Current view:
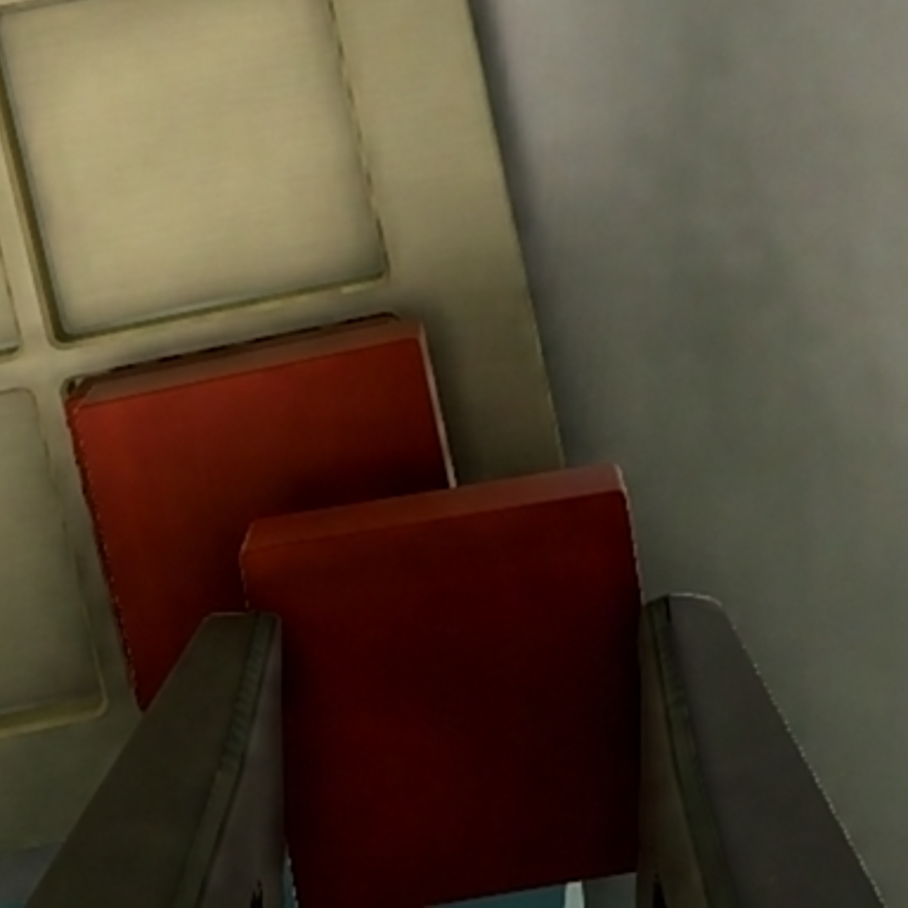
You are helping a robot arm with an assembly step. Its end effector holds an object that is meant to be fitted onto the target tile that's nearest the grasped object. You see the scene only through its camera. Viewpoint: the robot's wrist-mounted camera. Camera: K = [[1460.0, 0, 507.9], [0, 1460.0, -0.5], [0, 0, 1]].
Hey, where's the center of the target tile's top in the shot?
(282, 540)
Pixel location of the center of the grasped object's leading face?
(462, 669)
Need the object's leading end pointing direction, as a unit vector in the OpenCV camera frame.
[-0.02, -0.04, 1.00]
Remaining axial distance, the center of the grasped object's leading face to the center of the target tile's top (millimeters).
6.5 mm
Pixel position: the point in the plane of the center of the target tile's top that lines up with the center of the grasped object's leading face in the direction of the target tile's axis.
(462, 622)
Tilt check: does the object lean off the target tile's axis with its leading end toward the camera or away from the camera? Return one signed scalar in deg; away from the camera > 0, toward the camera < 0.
1
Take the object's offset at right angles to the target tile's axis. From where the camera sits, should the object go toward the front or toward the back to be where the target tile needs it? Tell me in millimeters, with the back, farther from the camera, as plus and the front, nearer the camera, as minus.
-4.5 mm
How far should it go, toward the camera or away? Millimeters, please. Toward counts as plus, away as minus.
+4.5 mm
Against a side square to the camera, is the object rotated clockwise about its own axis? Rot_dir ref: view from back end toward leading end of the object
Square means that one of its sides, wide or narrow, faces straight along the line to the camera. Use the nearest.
no
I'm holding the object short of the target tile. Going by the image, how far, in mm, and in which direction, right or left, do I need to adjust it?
13.6 mm, left
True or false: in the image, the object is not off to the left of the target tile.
True
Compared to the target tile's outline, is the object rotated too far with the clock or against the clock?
with
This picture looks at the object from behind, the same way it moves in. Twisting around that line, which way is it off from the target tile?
Clockwise.
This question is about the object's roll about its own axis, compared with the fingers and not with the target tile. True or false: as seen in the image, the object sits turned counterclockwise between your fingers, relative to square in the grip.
True
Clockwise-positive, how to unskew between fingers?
+9°
